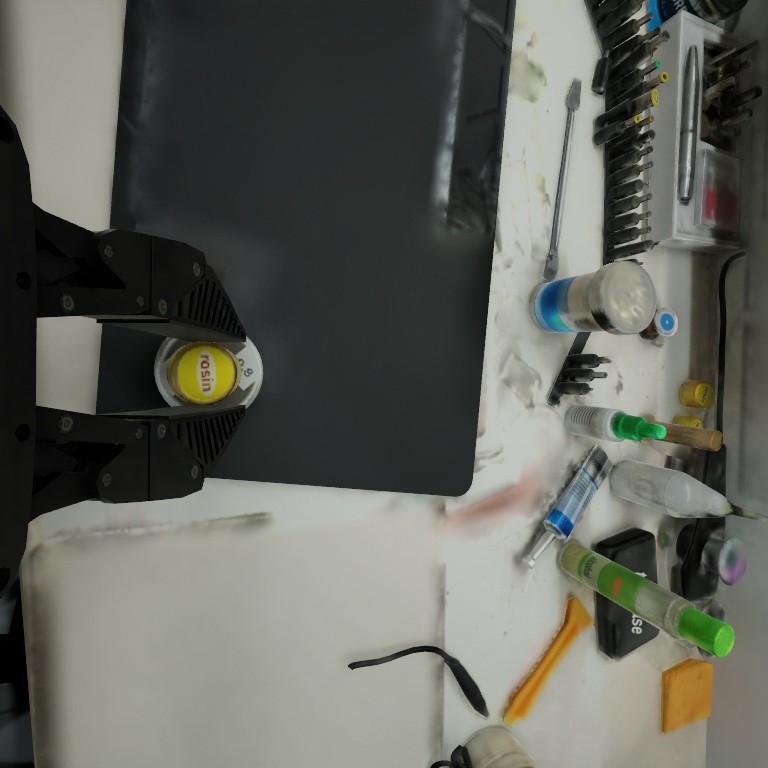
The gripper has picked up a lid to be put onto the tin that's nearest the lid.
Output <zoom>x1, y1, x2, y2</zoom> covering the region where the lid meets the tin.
<zoom>130, 280, 290, 440</zoom>
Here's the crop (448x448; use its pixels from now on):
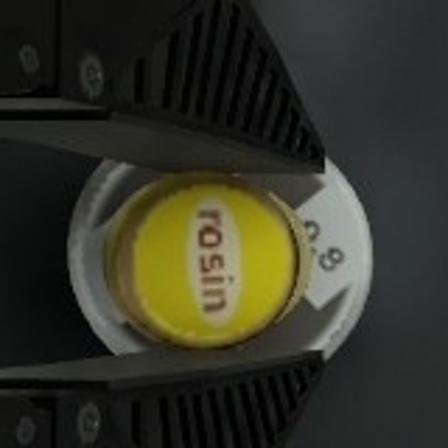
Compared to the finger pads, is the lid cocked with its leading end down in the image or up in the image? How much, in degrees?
0°
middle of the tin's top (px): (233, 259)
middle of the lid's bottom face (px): (197, 261)
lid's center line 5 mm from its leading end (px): (207, 261)
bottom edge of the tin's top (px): (235, 329)
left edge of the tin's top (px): (157, 260)
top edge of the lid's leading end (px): (195, 173)
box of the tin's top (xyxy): [157, 190, 306, 328]
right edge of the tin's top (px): (307, 259)
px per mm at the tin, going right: 5.6
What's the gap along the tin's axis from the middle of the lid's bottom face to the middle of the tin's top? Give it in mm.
Unclear when looking along the axis: probably 13 to 39 mm. A look from the side would help.
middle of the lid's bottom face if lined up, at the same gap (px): (236, 262)
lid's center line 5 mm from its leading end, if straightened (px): (197, 261)
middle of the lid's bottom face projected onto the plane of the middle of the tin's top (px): (199, 258)
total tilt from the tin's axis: 17°
